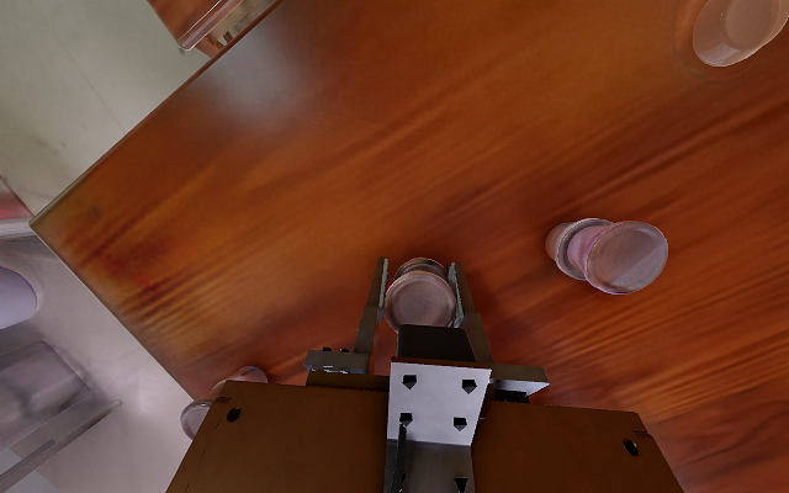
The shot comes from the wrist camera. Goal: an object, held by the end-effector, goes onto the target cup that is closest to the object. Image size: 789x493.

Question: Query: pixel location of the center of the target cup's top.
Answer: (422, 288)
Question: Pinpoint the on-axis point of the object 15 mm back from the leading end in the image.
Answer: (418, 300)
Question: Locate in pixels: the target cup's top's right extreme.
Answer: (452, 284)
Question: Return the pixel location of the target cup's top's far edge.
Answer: (425, 314)
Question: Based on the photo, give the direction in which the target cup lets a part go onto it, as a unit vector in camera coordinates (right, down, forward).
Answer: [0.05, -0.23, 0.97]
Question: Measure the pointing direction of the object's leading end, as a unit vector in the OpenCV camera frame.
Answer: [0.04, -0.18, 0.98]
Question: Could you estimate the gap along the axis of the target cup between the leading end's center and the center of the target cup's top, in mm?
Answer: 5.2 mm
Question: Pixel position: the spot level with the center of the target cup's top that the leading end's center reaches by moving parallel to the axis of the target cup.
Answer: (417, 288)
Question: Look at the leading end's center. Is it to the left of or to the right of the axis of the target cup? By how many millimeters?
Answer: Left, 3.5 mm
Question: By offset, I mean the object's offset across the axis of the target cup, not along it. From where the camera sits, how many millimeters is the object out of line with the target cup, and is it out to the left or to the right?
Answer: 3.5 mm, to the left
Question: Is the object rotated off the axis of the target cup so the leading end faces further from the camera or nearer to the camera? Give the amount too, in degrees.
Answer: Further, 3 degrees
